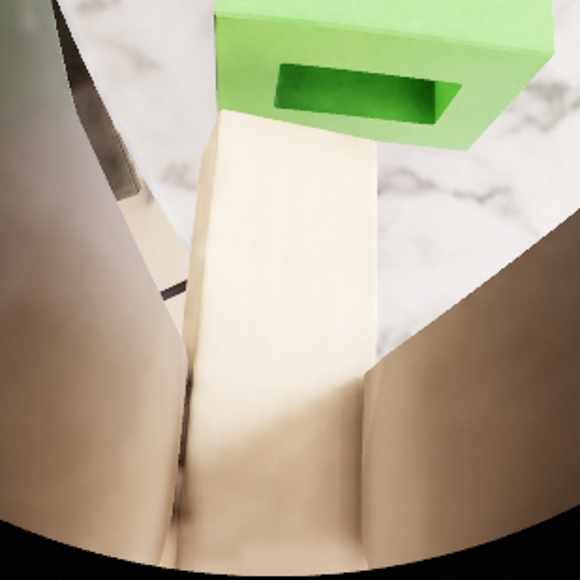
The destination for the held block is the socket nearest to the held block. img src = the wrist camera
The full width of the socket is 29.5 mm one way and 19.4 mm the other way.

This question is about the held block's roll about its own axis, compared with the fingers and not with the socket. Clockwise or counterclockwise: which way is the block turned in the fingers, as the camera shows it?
clockwise

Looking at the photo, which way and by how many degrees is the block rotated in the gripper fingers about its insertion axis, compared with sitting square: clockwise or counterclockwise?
clockwise, 12.2°

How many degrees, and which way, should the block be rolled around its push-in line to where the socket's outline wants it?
11.8° counterclockwise.

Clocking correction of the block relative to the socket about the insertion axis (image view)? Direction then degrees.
CCW 11.8 deg

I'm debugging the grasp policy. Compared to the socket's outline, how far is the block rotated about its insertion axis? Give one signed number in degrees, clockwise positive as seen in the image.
11.8°

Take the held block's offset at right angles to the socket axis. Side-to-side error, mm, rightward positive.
-11.9 mm

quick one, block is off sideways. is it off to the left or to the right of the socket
to the left

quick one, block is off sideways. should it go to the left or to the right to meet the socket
to the right

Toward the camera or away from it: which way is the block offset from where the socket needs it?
Toward

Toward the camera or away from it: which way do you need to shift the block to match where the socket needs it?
Away

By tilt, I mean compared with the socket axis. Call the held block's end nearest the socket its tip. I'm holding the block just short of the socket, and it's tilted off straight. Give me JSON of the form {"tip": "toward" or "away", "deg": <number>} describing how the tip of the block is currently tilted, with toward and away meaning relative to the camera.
{"tip": "away", "deg": 12.5}

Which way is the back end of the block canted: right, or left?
It's canted right.

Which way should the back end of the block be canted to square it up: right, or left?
It should be canted left.
